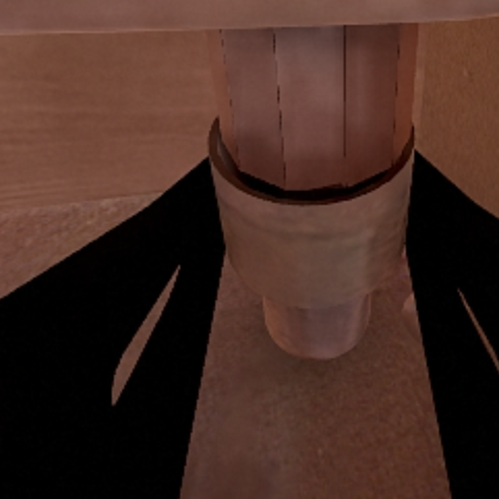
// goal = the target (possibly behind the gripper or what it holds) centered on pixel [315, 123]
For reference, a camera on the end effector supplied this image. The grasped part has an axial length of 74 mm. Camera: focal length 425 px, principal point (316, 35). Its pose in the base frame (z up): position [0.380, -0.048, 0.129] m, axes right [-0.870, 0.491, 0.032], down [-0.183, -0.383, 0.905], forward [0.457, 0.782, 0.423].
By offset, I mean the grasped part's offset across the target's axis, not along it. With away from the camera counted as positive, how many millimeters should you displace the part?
-2 mm
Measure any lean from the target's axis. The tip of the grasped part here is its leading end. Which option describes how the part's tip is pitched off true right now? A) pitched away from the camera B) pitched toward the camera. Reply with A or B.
B
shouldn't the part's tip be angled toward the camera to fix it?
no
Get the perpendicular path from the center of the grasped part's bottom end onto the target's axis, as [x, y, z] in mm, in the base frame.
[-1.8, -1.0, 0.0]
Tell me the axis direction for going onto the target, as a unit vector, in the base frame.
[0.00, 0.00, -1.00]
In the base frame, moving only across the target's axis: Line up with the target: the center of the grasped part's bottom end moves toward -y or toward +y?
-y
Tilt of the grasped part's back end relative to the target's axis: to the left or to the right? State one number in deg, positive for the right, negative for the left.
-1
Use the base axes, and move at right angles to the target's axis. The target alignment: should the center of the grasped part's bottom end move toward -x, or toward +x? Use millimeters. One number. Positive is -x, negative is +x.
2
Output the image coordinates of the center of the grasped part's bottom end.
(311, 125)
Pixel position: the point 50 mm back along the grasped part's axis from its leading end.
(315, 268)
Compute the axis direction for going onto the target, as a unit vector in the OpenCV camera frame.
[-0.03, -0.91, -0.42]
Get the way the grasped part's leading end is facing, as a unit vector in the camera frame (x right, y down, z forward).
[-0.02, -0.89, -0.46]
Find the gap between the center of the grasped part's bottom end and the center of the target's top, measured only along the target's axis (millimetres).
2 mm
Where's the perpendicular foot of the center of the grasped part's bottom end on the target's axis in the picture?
(316, 130)
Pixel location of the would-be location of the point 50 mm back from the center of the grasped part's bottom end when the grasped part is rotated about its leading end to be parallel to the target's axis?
(318, 275)
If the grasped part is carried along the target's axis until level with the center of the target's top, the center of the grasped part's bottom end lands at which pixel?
(311, 118)
